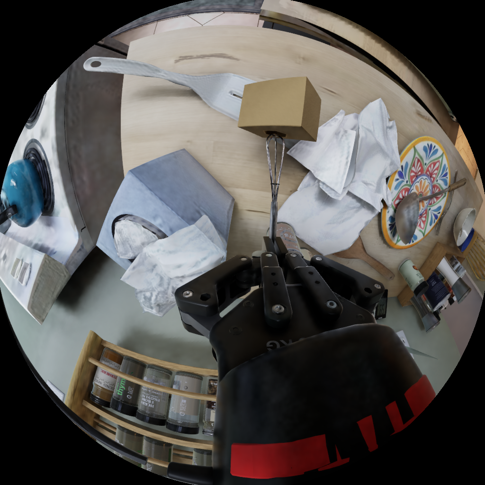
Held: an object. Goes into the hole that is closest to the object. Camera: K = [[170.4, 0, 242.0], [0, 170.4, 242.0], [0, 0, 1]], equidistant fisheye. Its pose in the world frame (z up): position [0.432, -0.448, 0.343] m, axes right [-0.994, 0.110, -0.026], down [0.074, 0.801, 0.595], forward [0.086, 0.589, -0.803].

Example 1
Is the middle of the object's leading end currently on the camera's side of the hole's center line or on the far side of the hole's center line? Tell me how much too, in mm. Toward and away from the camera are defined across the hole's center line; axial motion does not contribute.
Unclear from this view: somewhere between 18.0 mm to the camera's side and 0.0 mm. I'd look again from closer, or from another side.

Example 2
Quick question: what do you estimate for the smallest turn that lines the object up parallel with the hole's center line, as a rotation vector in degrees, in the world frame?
[-8, 3, -6]

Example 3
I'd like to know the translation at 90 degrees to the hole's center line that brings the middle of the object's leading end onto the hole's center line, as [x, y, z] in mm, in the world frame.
[-0.3, 0.7, -2.7]

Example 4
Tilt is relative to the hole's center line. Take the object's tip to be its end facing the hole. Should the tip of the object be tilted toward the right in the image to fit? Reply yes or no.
yes

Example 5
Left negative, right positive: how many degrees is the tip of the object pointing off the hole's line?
-7.8°

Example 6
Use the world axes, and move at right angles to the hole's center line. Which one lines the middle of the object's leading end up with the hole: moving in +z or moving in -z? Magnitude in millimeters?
Can't tell exactly from this view: probably between 13.0 mm -z and 3.0 mm +z. I'd look again from closer, or from another side.

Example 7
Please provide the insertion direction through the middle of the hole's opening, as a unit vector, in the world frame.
[-0.24, -0.95, -0.22]

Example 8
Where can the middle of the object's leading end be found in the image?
x=275, y=133

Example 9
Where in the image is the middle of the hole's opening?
x=275, y=133

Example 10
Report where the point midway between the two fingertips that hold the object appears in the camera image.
x=270, y=246

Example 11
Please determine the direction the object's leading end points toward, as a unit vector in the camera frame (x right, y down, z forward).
[0.02, -0.96, -0.27]

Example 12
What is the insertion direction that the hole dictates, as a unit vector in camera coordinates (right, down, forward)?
[0.14, -0.90, -0.40]

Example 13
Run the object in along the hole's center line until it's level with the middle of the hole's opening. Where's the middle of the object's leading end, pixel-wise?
x=275, y=133

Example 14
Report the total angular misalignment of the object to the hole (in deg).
10.7
